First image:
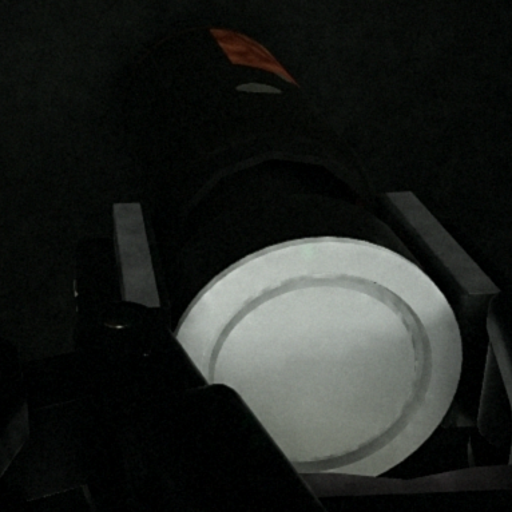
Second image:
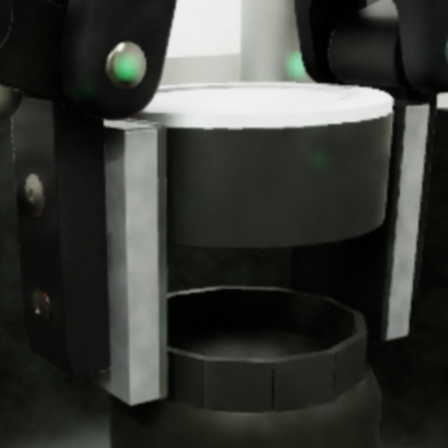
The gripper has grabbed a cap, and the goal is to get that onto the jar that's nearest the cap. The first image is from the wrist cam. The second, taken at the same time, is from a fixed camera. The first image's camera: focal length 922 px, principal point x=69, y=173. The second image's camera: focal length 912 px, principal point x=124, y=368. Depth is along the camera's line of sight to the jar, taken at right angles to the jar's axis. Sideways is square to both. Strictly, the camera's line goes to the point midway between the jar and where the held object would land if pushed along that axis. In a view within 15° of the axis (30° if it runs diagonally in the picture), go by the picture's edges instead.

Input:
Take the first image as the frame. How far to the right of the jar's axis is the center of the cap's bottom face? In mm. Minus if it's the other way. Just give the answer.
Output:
-3.0

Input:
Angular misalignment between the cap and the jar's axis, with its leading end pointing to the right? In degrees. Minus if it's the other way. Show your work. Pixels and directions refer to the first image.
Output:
Leading end at x=286, y=315
10 mm back along its center line: x=302, y=350
If it were straight, that would be at x=302, y=350
The difference has a component of 0.2 px to the right
At about 6.94 px/mm, that's 0.2 / 6.94 = 0.0 mm
Its back end leans asin(0.0 / 10) = 0° that way
=> 0

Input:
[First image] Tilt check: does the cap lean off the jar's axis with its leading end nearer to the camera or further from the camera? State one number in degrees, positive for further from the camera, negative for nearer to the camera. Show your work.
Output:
If it were straight, the cap would be seen about 33° from end-on
It's seen about 33° from end-on
Its back end leans 33 - 33 = 0°
=> 0

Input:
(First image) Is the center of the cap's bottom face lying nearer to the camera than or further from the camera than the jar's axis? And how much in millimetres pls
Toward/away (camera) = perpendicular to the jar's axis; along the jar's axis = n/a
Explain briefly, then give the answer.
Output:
The first image: leading end at x=286, y=315, jar at x=275, y=249
The second image: leading end at x=237, y=214, jar at x=245, y=319
Let g be the gap along the axis, d the offset away from the first image's camera, and s the offset to the right in the first image
s ≈ -3.0 mm
In the first image it looks 9.9 mm out along the axis: 0.49 g + 0.87 d + 0.02 s = 9.9
In the second image it looks 15.3 mm out along the axis: 0.95 g + 0.14 d - 0.28 s = 15.3
Solving: g = 14.8 mm, d = 3.1 mm
=> 3.1 mm further

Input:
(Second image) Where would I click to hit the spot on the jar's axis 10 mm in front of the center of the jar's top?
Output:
x=246, y=253

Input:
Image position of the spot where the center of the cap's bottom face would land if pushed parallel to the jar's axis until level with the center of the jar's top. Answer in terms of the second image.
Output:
x=235, y=311

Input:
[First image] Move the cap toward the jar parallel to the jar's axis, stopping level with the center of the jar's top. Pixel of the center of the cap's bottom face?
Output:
x=266, y=271

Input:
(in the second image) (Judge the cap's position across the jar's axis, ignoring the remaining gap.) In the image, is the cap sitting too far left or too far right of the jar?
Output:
Left

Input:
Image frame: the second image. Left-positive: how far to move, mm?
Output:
-1.4 mm
